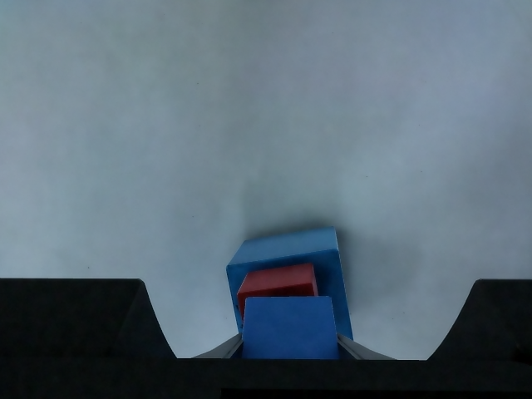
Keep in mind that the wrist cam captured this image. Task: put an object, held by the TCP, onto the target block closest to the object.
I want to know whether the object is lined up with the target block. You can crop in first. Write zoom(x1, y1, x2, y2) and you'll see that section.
zoom(200, 189, 410, 399)
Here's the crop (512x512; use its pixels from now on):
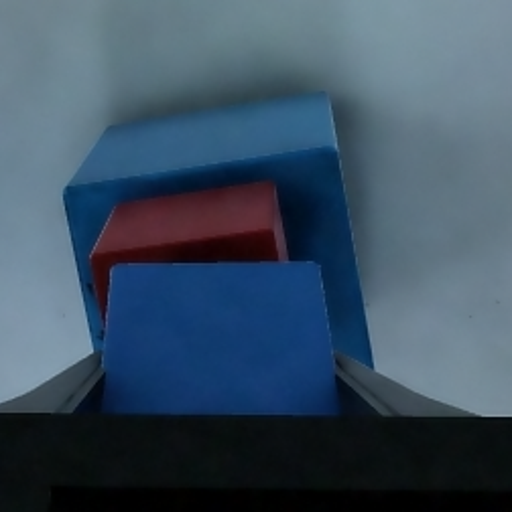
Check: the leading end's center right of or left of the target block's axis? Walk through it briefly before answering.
Leading end at [216, 337], target block at [197, 335]
Gap along the axis ≈ 6.0 mm
Pushed straight on, it lands at [218, 321]
Its miss has a component of 18.2 px right
Scale that way ≈ 6.61 px/mm
Offset = 18.2 / 6.61 = 2.8 mm
=> Right
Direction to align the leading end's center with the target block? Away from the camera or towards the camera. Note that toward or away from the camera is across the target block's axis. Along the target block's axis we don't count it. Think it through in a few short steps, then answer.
Leading end at [216, 337], target block at [197, 335]
Gap along the axis ≈ 6.0 mm
Pushed straight on, it lands at [218, 321]
Its miss has a component of 17.5 px towards the camera
Scale that way ≈ 6.21 px/mm
Offset = 17.5 / 6.21 = 2.8 mm
=> Away
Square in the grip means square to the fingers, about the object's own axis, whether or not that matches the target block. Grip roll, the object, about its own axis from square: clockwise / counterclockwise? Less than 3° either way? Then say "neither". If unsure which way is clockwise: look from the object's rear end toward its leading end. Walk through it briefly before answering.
Across its leading end, its midline runs from [116, 338] to [316, 337]
Square in the fingers, that would run from [115, 336] to [316, 338]
So it's rolled about 1° counterclockwise
=> neither
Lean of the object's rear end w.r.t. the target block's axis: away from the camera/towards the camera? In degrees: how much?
Away, 19°
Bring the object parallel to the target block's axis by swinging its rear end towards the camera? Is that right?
Yes
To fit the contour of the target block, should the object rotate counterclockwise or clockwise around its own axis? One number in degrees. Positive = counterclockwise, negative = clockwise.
10
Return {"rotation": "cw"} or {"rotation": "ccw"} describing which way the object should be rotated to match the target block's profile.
{"rotation": "ccw"}
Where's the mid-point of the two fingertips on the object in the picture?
[207, 376]
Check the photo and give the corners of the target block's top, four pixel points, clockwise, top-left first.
[87, 255], [274, 228], [308, 415], [124, 438]
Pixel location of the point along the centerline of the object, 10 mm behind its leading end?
[217, 388]
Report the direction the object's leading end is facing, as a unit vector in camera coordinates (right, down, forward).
[0.03, -0.47, 0.88]
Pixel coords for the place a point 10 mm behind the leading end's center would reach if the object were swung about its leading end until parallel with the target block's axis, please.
[211, 367]
